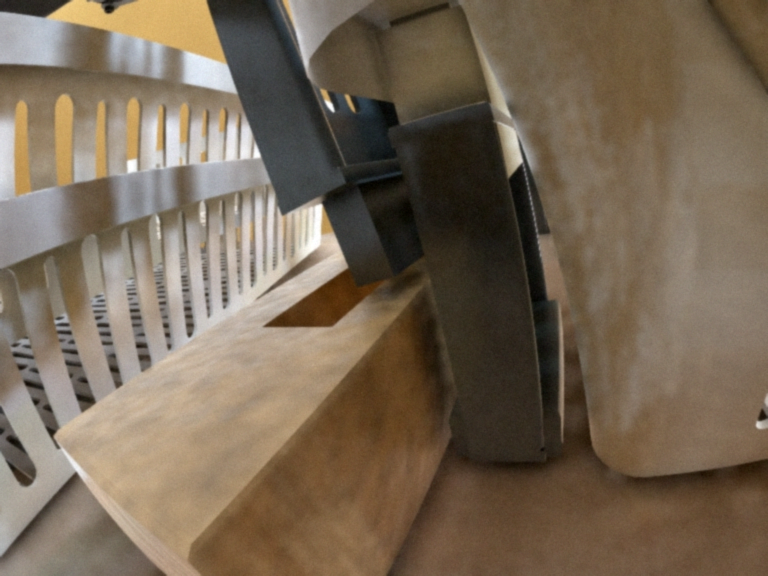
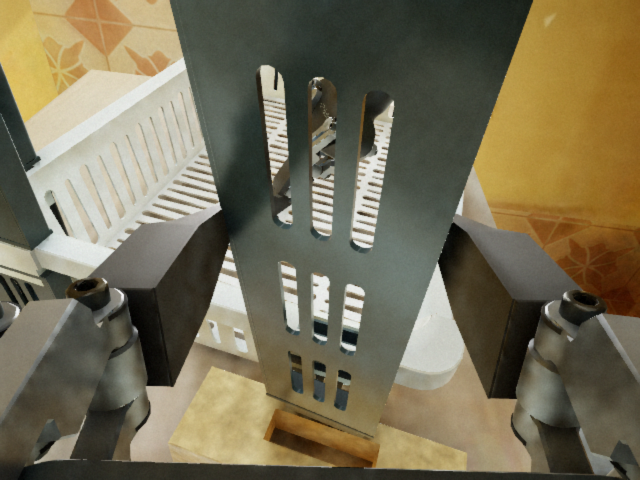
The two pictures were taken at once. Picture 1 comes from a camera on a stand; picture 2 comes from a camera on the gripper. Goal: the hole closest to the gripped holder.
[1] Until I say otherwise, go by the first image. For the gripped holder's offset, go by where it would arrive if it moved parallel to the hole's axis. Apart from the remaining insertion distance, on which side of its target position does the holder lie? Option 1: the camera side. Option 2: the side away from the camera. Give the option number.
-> 1

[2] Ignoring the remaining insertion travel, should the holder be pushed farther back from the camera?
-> Yes.

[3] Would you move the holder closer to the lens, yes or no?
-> No

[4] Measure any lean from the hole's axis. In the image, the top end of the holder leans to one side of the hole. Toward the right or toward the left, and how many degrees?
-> Toward the left, 9°

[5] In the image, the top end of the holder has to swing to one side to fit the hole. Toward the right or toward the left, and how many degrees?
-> Toward the right, 9°

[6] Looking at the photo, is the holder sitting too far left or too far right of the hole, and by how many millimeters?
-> Too far right, 13 mm

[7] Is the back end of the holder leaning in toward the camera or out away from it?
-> away

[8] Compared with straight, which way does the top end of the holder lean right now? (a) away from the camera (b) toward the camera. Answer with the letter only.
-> a
